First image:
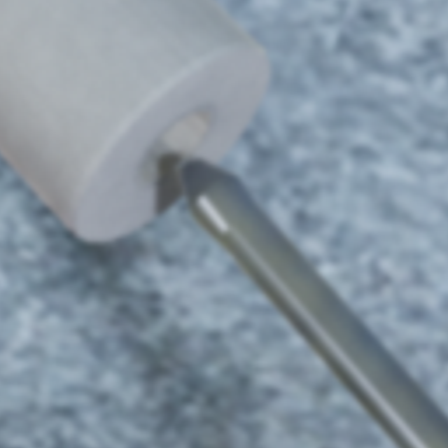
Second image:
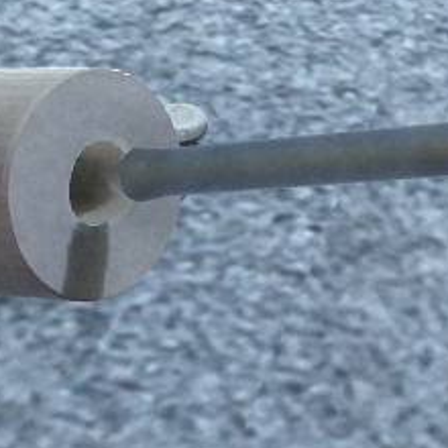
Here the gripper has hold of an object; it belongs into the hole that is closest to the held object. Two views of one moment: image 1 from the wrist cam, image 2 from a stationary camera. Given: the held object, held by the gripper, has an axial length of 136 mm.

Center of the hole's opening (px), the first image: (175, 146)
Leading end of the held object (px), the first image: (189, 168)
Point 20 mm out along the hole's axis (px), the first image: (368, 350)
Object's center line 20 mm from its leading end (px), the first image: (376, 373)
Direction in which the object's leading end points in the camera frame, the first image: [-0.61, -0.57, 0.55]
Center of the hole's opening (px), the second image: (100, 183)
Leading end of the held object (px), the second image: (115, 177)
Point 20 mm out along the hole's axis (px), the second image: (284, 189)
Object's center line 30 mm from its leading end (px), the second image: (398, 147)
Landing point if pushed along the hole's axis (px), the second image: (96, 176)
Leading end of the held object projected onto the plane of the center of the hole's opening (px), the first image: (170, 147)

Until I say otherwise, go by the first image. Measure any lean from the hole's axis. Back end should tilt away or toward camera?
away

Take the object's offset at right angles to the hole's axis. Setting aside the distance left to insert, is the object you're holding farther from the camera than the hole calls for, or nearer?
Nearer

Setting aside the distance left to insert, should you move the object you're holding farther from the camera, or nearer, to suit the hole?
Farther

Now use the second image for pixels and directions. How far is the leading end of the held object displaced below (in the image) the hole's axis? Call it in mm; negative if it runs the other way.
-0.6

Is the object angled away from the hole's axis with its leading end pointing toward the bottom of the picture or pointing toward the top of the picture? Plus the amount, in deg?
Down, 5 deg

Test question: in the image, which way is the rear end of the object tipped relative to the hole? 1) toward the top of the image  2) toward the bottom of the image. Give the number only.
1
